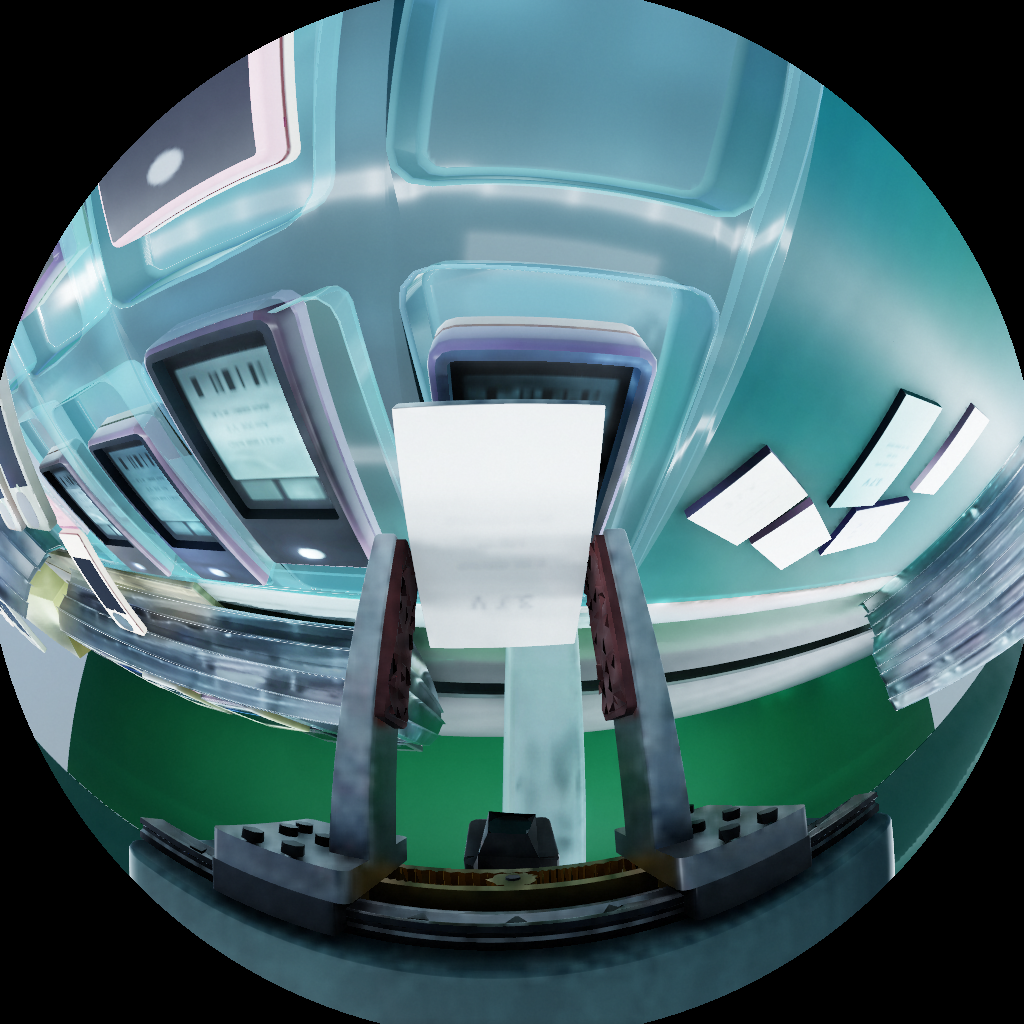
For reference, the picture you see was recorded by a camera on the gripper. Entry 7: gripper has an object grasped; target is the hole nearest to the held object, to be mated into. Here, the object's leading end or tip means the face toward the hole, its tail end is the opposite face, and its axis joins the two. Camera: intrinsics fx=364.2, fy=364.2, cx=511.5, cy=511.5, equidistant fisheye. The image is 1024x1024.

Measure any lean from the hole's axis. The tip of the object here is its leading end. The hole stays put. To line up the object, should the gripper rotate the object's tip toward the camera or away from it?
Rotate the tip 23° toward the camera.
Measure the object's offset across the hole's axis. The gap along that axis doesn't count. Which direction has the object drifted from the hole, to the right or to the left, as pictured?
It has drifted to the left.
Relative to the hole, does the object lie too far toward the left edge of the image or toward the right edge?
It lies too far toward the left edge.
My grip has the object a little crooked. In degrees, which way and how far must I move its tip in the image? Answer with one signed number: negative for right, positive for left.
-3°
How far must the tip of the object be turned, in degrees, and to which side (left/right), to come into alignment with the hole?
3 degrees, right
